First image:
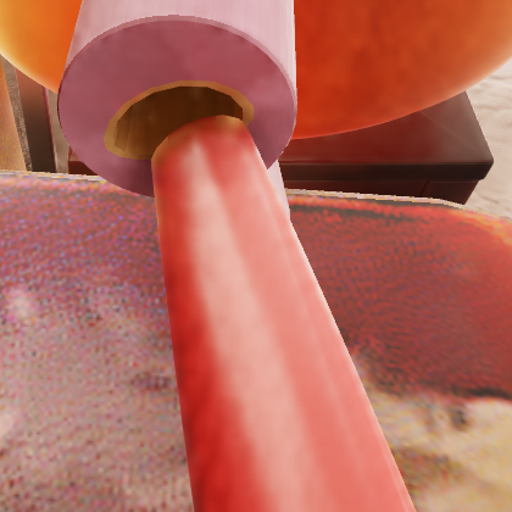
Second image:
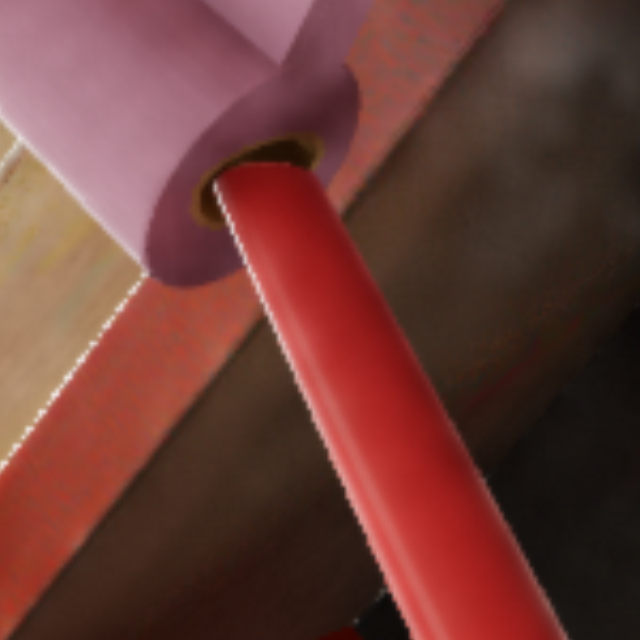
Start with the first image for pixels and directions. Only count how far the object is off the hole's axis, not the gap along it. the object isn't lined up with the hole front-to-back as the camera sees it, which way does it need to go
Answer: forward, toward the camera

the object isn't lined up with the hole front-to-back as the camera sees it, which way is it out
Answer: back, away from the camera

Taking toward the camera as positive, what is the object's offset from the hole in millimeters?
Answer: -1.2 mm

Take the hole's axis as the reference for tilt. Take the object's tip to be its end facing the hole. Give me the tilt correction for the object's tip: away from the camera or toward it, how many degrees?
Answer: Toward the camera, 16°

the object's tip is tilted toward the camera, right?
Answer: no

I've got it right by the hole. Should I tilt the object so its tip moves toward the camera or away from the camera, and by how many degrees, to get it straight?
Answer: Tip toward the camera, 16°

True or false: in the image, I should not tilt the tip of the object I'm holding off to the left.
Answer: True

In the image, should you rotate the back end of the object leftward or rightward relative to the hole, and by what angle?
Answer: Leftward, 9°

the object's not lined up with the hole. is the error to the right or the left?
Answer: to the right

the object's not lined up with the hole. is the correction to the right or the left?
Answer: to the left

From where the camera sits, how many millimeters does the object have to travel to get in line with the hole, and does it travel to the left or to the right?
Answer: 3.5 mm, to the left
